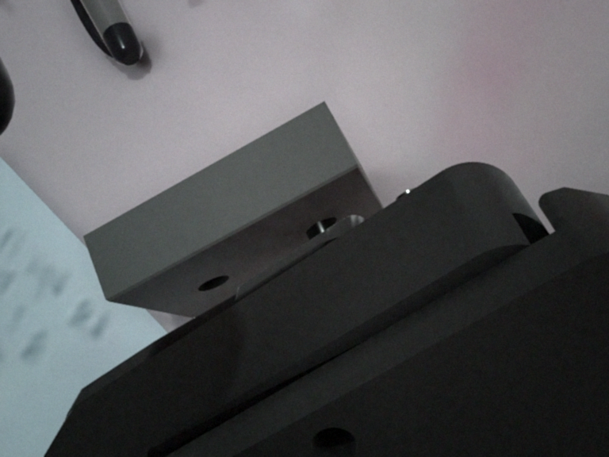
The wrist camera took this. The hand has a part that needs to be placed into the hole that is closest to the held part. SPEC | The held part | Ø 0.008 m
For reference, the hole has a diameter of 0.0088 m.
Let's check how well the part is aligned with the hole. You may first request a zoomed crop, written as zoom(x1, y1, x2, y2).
zoom(260, 180, 360, 280)
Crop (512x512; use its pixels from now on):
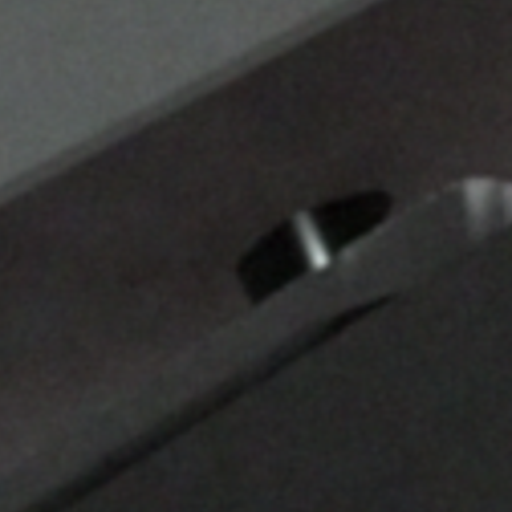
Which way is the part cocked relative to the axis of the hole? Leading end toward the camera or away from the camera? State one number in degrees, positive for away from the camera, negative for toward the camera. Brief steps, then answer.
If it were straight, the part would be seen about 73° from end-on
It's seen about 66° from end-on
Its back end leans 73 - 66 = 7° toward the camera, so its leading end points away from the camera
Answer: 7
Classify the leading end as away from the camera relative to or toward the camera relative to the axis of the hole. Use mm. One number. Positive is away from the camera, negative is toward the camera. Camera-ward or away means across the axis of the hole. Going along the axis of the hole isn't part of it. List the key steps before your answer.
Leading end at (308, 238), hole at (314, 236)
Gap along the axis ≈ 0.5 mm
Pushed straight in, it lands at (304, 230)
Its miss has a component of 9.3 px toward the camera
Scale that way ≈ 6.01 px/mm
Offset = 9.3 / 6.01 = 1.5 mm
Answer: -1.5
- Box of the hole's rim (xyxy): [234, 190, 393, 280]
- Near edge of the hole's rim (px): (302, 211)
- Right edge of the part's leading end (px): (381, 202)
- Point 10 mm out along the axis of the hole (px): (399, 411)
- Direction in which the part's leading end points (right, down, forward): [-0.40, -0.82, 0.41]
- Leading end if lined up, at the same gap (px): (318, 244)
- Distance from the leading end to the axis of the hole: 1.6 mm
